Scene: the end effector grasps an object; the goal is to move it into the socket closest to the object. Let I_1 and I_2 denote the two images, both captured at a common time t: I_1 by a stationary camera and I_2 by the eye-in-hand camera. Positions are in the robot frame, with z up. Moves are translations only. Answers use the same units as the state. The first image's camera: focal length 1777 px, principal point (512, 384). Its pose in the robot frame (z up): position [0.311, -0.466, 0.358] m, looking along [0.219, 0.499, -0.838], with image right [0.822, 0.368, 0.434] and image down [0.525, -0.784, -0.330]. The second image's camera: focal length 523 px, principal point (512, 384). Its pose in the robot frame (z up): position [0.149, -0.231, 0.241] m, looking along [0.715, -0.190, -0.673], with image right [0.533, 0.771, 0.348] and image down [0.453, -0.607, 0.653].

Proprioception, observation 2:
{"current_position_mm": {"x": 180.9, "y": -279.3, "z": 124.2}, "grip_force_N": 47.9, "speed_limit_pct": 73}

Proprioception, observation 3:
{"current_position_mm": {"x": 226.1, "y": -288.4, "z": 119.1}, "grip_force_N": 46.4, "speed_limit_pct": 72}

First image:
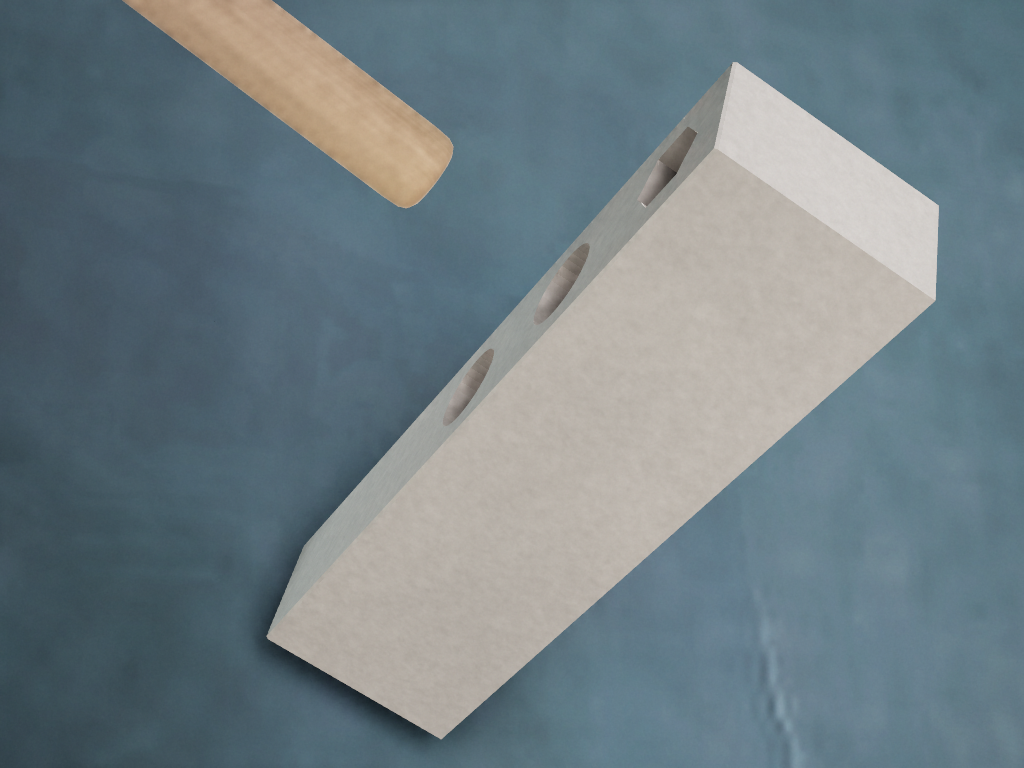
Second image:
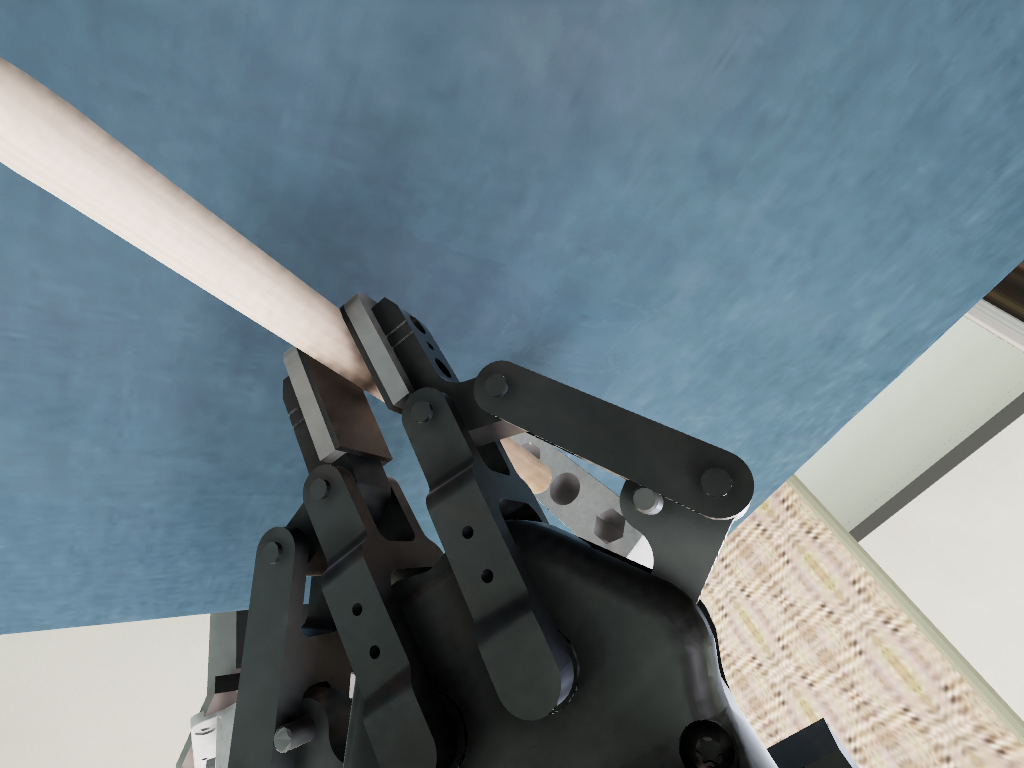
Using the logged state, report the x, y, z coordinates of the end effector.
{"x": 226.1, "y": -288.4, "z": 119.1}

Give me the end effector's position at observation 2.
{"x": 180.9, "y": -279.3, "z": 124.2}

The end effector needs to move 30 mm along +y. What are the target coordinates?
{"x": 226.1, "y": -258.4, "z": 119.1}
